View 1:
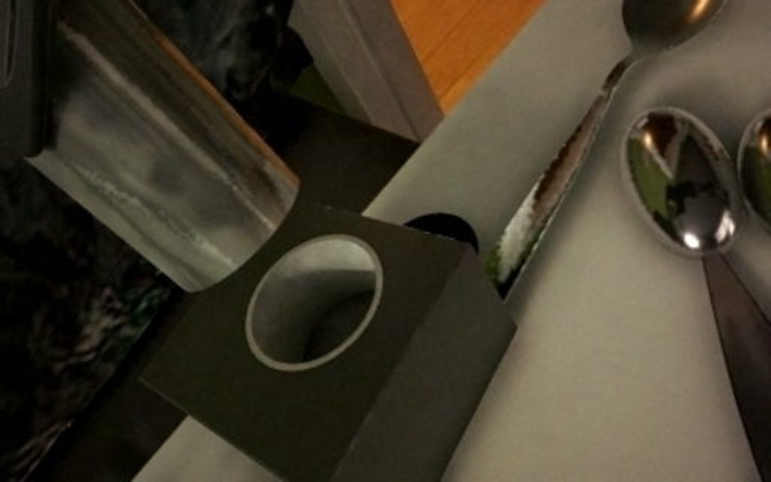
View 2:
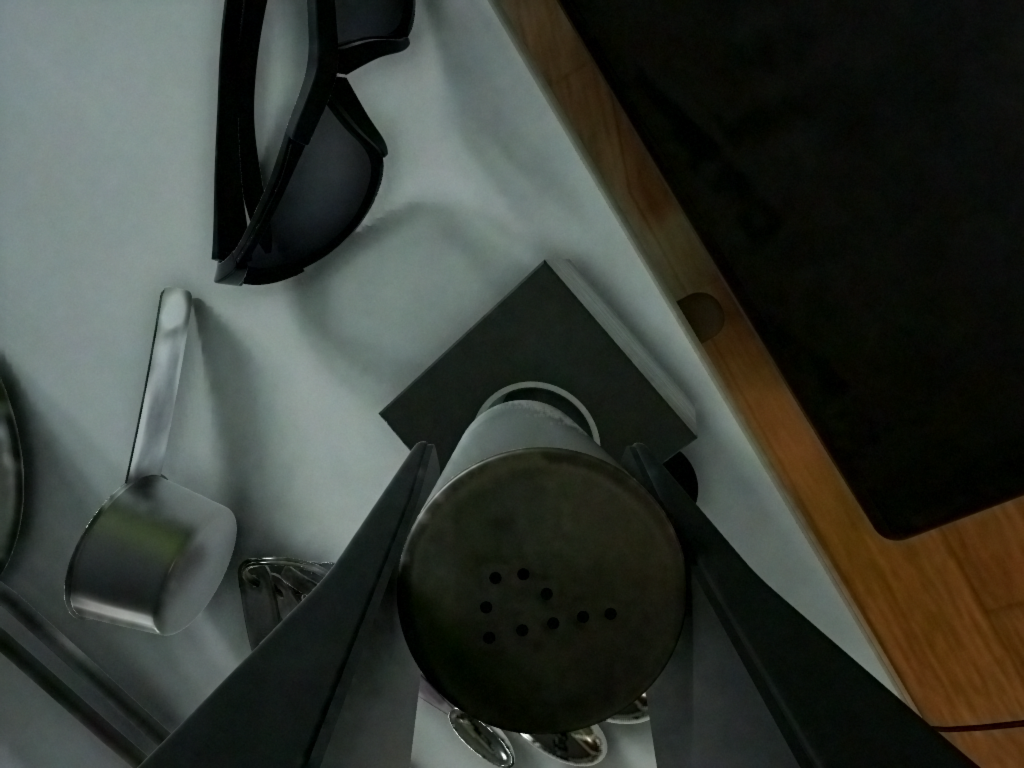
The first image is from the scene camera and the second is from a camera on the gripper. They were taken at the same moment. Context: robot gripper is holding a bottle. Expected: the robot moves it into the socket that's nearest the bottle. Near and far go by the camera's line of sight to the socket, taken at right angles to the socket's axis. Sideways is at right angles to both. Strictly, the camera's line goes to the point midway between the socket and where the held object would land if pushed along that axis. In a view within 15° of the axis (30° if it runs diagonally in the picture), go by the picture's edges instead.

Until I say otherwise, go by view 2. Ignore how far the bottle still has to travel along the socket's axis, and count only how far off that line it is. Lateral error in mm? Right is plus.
3 mm
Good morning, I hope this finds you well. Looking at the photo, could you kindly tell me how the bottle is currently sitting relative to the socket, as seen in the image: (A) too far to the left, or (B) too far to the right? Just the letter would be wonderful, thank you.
B
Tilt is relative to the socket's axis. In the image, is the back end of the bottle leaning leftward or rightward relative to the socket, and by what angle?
Rightward, 15°
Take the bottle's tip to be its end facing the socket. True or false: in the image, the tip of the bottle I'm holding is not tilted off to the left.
False
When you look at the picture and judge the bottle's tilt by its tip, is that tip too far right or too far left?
The tip is too far left.
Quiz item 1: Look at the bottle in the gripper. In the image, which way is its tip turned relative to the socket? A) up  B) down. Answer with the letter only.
B
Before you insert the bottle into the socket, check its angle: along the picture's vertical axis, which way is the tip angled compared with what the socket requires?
Down
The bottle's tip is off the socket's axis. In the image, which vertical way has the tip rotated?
Down
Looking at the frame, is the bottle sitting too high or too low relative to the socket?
Too high
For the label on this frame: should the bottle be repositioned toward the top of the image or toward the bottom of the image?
Bottom
